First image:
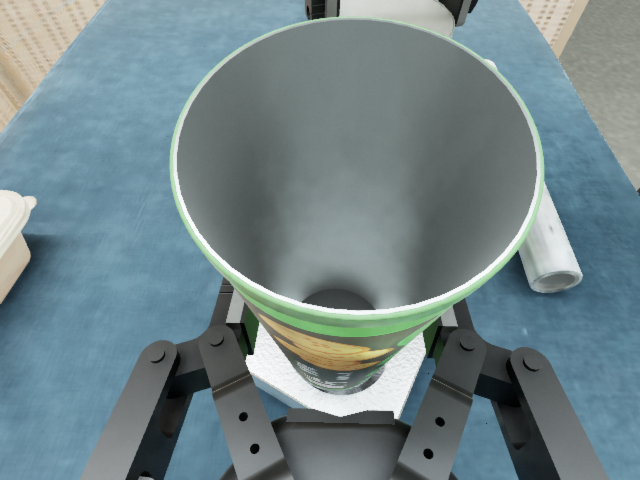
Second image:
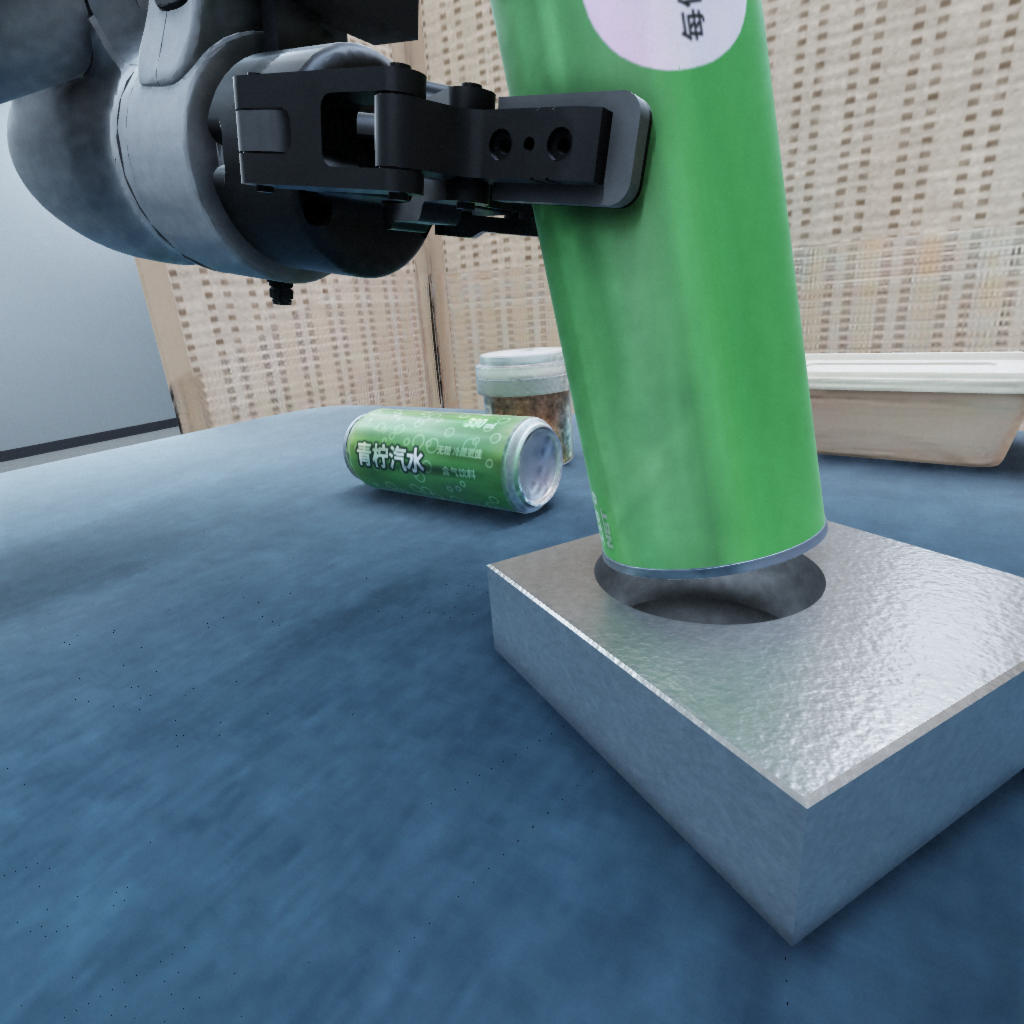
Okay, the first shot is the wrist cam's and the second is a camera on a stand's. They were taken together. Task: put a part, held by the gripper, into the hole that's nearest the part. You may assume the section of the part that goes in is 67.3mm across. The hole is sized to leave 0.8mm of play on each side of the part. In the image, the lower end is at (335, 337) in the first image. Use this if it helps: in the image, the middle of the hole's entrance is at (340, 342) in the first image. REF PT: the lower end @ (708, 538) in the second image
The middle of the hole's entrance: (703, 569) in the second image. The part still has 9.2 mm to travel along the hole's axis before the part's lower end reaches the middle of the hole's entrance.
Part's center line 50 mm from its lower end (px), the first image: (336, 320)
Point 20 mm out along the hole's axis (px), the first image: (341, 331)
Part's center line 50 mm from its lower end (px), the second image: (682, 381)
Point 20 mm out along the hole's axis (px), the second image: (705, 509)
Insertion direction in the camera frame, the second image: [0.08, 0.94, 0.33]
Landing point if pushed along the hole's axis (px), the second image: (707, 565)
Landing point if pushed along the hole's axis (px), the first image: (334, 342)
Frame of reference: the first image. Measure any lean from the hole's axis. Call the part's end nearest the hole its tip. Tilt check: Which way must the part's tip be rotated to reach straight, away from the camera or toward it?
The tip must be rotated 11° toward the camera.
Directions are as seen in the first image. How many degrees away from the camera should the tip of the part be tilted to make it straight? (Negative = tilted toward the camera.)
-11°
